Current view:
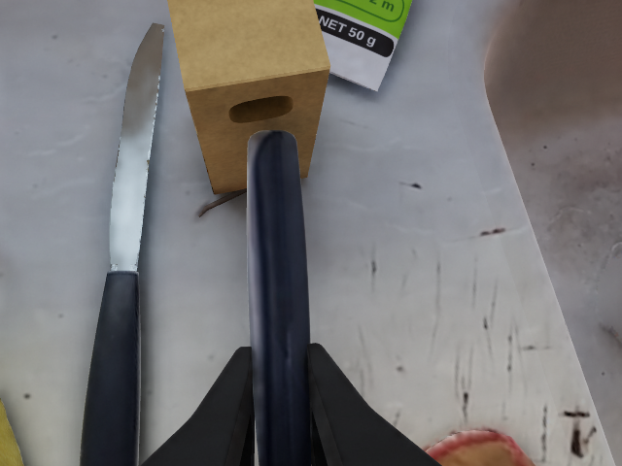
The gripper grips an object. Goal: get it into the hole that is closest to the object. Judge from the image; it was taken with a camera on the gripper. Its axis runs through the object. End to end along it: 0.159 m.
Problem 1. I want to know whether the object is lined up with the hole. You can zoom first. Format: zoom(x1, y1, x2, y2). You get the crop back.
zoom(130, 60, 430, 360)
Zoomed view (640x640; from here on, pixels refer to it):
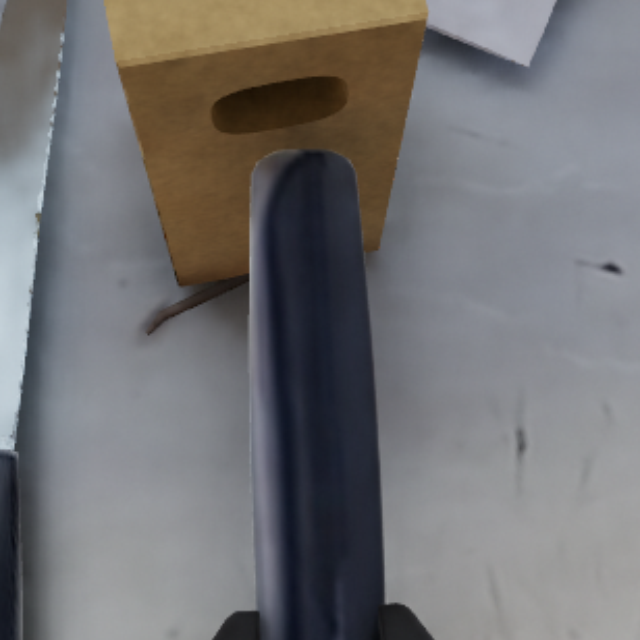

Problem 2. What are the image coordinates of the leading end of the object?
(303, 153)

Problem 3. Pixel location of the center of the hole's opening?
(280, 105)

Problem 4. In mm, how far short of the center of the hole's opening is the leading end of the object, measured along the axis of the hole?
4 mm

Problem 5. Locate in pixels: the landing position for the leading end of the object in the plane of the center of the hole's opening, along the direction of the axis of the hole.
(295, 121)

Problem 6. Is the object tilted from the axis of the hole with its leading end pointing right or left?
Right

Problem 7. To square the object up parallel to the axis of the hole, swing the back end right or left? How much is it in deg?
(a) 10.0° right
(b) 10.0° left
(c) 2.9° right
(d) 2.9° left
a

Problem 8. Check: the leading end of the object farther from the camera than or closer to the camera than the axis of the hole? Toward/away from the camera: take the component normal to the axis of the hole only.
Farther
